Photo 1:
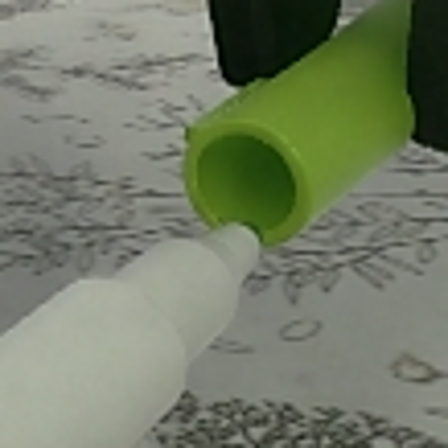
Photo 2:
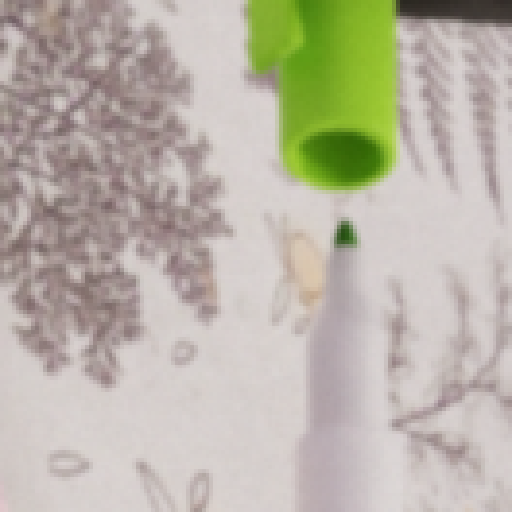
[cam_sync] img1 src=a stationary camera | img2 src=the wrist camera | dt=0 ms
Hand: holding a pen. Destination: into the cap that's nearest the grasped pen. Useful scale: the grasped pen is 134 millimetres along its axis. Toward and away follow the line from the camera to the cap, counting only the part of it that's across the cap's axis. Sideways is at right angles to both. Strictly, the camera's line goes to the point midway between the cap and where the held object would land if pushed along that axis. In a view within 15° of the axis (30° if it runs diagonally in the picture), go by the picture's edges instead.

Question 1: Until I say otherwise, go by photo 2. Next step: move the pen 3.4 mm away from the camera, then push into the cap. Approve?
Not yet. That move goes the wrong way. Shift the pen 3.4 mm towards the camera. Then guide it straight in.
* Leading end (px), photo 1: (257, 228)
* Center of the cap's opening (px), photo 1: (245, 183)
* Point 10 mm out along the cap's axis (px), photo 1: (190, 224)
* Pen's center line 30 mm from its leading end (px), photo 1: (69, 387)
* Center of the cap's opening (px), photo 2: (338, 157)
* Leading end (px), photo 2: (345, 221)
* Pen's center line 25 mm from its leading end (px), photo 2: (348, 461)
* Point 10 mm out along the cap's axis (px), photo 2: (339, 251)
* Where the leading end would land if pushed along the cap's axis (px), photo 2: (344, 178)
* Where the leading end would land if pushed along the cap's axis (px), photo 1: (281, 208)
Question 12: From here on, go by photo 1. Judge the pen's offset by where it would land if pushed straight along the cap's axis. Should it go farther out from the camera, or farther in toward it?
Farther out from the camera, 1.0 mm.
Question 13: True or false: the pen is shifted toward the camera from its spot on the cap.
True
